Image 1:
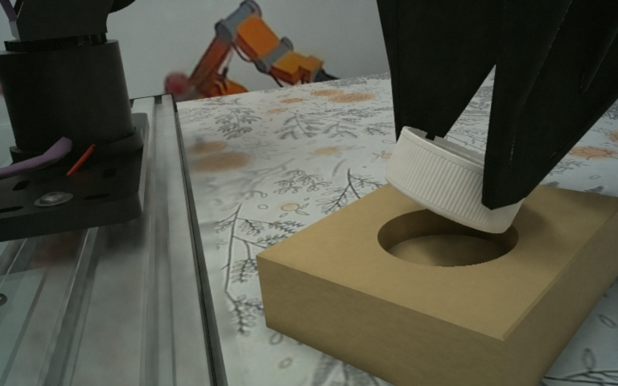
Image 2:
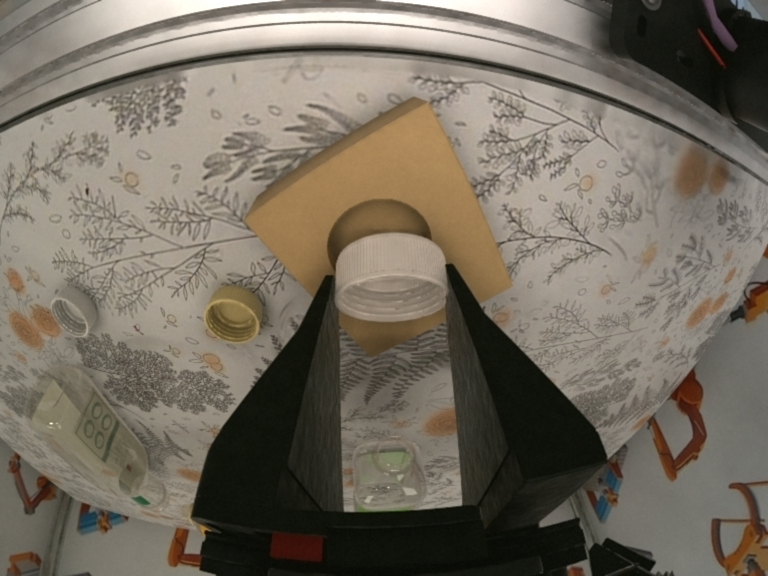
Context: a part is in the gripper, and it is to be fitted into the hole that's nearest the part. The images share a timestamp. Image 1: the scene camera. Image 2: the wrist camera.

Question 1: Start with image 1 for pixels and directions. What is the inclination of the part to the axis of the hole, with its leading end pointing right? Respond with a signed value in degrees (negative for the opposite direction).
-26
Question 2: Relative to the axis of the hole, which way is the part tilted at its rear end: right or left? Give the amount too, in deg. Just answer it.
right, 26°
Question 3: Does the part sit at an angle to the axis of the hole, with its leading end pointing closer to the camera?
yes
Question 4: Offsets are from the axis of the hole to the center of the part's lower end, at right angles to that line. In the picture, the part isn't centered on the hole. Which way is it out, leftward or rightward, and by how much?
Leftward, 1 mm
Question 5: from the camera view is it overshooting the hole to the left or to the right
to the left
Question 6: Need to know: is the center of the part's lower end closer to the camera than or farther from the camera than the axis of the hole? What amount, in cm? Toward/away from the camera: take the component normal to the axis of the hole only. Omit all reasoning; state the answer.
farther, 0.3 cm
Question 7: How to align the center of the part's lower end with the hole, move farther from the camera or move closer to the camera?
closer
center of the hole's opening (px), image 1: (446, 234)
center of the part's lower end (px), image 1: (442, 203)
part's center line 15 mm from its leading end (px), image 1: (464, 158)
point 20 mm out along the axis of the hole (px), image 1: (444, 171)
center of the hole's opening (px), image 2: (380, 248)
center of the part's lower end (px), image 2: (390, 261)
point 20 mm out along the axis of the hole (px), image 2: (386, 277)
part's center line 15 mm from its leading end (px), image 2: (392, 298)
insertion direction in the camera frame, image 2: [-0.12, -0.59, 0.80]
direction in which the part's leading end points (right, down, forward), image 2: [-0.04, -0.90, 0.43]
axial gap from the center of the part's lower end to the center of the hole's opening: 0.9 cm
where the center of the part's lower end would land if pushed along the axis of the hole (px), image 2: (387, 249)
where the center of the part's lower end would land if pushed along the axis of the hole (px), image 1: (443, 229)
